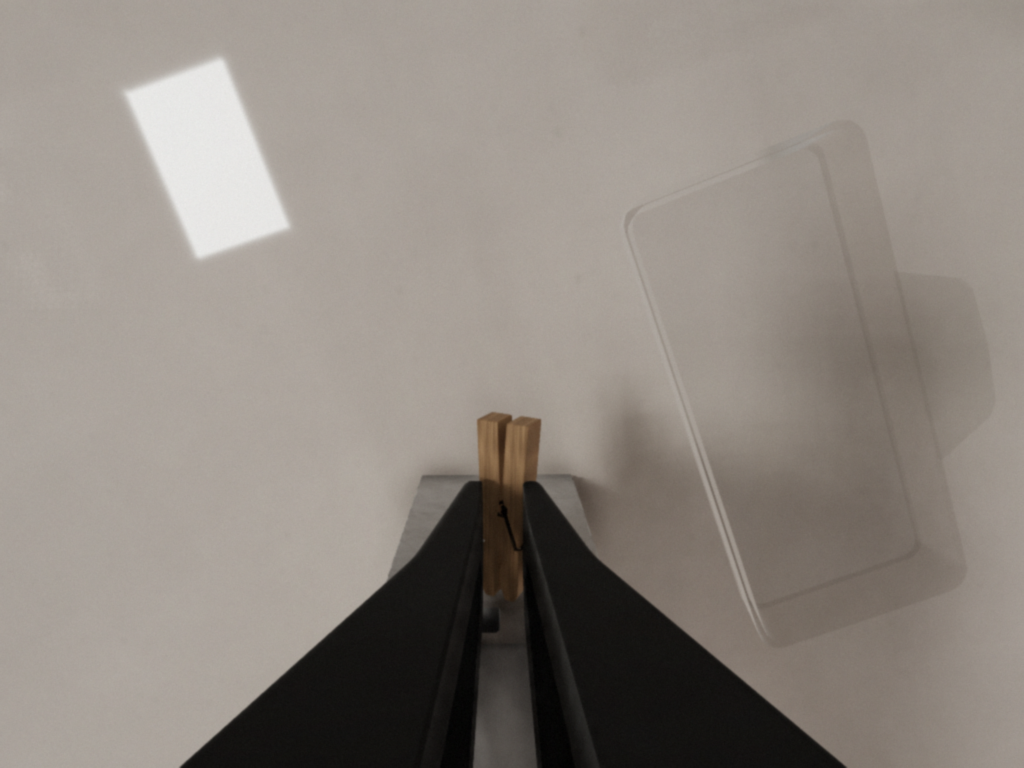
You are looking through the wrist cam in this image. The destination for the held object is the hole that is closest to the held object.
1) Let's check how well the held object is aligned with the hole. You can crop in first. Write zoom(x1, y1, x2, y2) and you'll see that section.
zoom(360, 450, 620, 710)
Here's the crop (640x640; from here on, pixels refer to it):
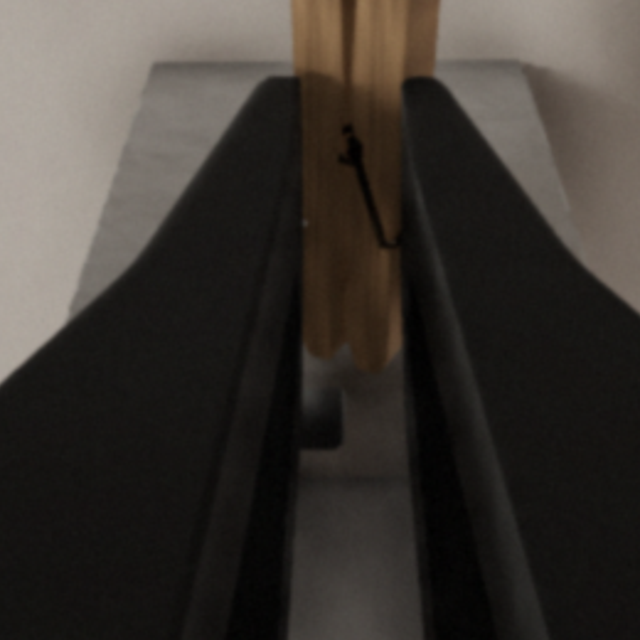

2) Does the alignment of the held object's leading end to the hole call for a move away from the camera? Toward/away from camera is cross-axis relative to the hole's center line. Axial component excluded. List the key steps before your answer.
Leading end at (359, 346), hole at (283, 418)
Gap along the axis ≈ 2.5 mm
Pushed straight in, it lands at (359, 372)
Its miss has a component of 44.2 px away from the camera
Scale that way ≈ 7.33 px/mm
Offset = 44.2 / 7.33 = 6.0 mm
So: no

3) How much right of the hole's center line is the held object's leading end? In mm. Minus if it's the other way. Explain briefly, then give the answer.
Leading end at (359, 346), hole at (283, 418)
Gap along the axis ≈ 2.5 mm
Pushed straight in, it lands at (359, 372)
Its miss has a component of 76.4 px right
Scale that way ≈ 12.26 px/mm
Offset = 76.4 / 12.26 = 6.2 mm
So: 6.2

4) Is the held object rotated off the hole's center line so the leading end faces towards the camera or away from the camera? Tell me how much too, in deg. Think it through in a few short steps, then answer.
Leading end at (359, 346)
20 mm back along its center line: (364, 121)
If it were straight, that would be at (359, 122)
The difference has a component of 0.6 px away from the camera
At about 5.17 px/mm, that's 0.6 / 5.17 = 0.1 mm
Its tail end leans asin(0.1 / 20) = 0° that way
So: 0 degrees

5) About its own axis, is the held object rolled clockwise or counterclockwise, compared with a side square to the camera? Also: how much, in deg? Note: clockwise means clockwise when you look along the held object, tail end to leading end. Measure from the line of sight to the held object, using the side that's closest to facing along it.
clockwise, 25 degrees

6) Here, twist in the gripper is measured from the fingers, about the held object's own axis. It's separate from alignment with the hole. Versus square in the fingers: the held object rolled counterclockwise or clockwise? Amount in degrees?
clockwise, 27 degrees

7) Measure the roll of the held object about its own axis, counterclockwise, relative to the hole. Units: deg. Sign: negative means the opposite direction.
-27

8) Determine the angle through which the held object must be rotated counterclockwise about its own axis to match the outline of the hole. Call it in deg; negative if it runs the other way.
27
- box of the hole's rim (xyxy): [218, 387, 345, 450]
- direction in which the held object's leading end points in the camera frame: [-0.02, 0.98, 0.21]
